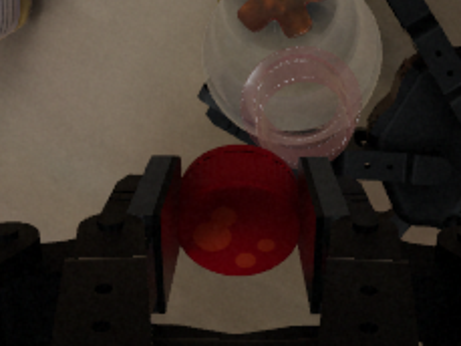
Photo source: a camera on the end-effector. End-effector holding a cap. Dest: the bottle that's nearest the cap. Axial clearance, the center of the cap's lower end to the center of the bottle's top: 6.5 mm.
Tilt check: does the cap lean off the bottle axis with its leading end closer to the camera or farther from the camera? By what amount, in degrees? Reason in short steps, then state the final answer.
Leading end at (238, 193)
10 mm back along its center line: (239, 218)
If it were straight, that would be at (238, 211)
The difference has a component of 7.7 px farther from the camera
At about 3.78 px/mm, that's 7.7 / 3.78 = 2.0 mm
Its back end leans asin(2.0 / 10) = 12° that way, so its leading end points closer to the camera
Answer: Closer, 12°
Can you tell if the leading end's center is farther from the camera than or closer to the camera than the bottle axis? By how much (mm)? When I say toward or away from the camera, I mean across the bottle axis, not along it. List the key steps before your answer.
Leading end at (238, 193), bottle at (304, 124)
Gap along the axis ≈ 6.5 mm
Pushed straight on, it lands at (239, 182)
Its miss has a component of 52.5 px farther from the camera
Scale that way ≈ 3.67 px/mm
Offset = 52.5 / 3.67 = 14.3 mm
Answer: Farther, 14.3 mm
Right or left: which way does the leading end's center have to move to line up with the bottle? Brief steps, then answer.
Leading end at (238, 193), bottle at (304, 124)
Gap along the axis ≈ 6.5 mm
Pushed straight on, it lands at (239, 182)
Its miss has a component of 70.3 px left
Scale that way ≈ 3.97 px/mm
Offset = 70.3 / 3.97 = 17.7 mm
Answer: Right
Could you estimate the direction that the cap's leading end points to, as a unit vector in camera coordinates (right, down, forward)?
[-0.04, -0.47, 0.88]
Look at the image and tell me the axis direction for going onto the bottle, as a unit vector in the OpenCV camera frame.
[-0.03, -0.28, 0.96]
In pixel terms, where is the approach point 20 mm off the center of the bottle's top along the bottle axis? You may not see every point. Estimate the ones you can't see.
(311, 154)
